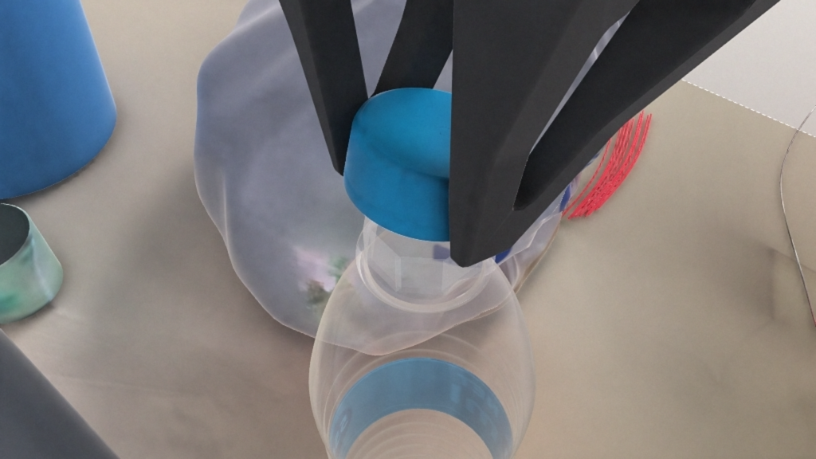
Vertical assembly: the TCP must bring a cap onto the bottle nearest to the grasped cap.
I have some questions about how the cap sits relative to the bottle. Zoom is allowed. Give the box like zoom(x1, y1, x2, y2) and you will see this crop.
zoom(290, 80, 510, 300)
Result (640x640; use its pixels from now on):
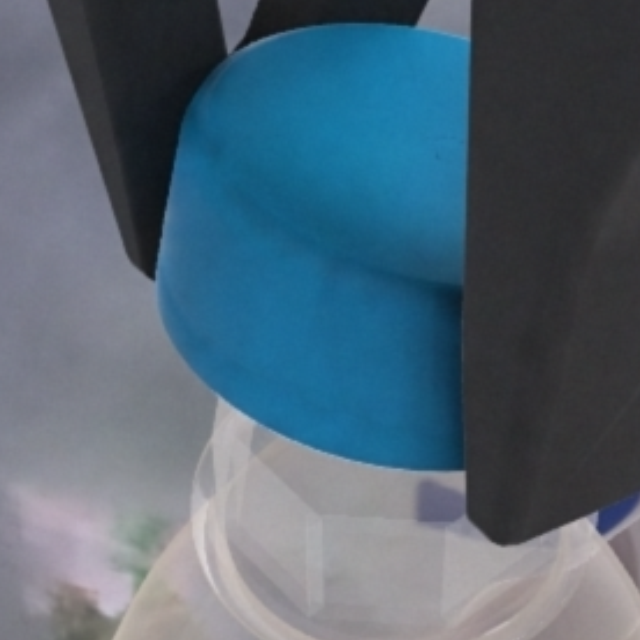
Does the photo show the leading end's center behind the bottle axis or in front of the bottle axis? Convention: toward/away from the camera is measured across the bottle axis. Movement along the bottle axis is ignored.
Behind
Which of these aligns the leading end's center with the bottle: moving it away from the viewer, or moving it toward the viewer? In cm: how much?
Toward, 0.17 cm
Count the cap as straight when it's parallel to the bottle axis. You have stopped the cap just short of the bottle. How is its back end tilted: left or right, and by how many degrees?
Right, 10.3°
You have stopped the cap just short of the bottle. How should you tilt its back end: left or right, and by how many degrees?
Left, 10.3°
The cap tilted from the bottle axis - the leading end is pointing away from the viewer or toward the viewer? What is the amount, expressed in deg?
Toward, 9.1 deg
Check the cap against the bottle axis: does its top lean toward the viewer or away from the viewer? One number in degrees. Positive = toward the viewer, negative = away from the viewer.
-9.1
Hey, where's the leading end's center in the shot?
[387, 314]
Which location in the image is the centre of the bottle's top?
[396, 393]
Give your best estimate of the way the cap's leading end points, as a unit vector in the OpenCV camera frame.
[-0.18, 0.74, 0.65]
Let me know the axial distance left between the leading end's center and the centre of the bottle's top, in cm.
0.64 cm
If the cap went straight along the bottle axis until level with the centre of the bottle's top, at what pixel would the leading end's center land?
[386, 375]
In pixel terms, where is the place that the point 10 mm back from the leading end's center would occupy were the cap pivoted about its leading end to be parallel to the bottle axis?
[389, 210]
